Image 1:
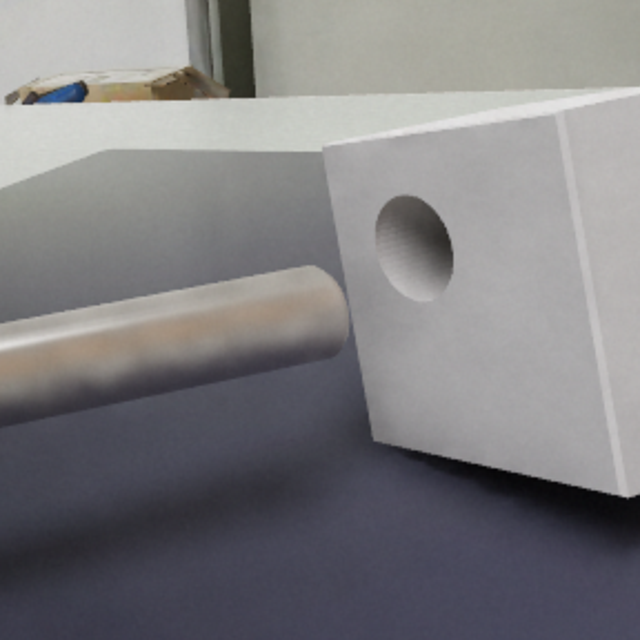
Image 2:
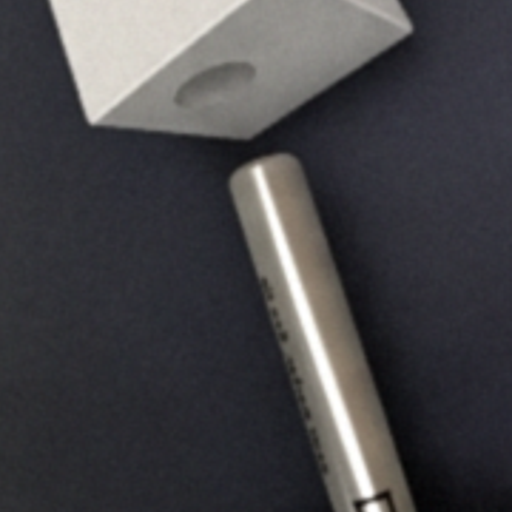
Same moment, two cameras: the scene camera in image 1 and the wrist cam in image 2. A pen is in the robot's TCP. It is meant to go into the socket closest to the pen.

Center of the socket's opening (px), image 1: (412, 248)
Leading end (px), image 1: (325, 310)
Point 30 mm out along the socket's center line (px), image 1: (194, 302)
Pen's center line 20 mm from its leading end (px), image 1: (167, 342)
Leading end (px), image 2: (262, 167)
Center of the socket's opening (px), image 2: (215, 85)
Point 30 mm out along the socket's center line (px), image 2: (294, 275)
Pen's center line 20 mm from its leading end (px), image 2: (305, 297)
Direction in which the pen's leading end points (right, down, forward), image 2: [-0.30, -0.91, 0.28]
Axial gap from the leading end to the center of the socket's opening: 13 mm
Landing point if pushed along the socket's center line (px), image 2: (230, 91)
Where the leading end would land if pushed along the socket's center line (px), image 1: (414, 287)

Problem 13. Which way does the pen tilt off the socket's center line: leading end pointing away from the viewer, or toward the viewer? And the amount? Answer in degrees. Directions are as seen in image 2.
0 deg

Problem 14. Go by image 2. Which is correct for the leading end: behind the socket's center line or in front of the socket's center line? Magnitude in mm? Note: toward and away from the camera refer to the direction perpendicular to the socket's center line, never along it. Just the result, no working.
4 mm behind

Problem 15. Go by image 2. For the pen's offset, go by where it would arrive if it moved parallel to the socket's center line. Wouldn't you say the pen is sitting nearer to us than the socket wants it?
No

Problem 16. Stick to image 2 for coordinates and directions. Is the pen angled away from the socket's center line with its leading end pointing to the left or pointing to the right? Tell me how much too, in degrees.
5 deg right

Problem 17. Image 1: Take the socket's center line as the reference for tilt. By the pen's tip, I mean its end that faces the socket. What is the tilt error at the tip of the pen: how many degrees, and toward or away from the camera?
4° toward the camera
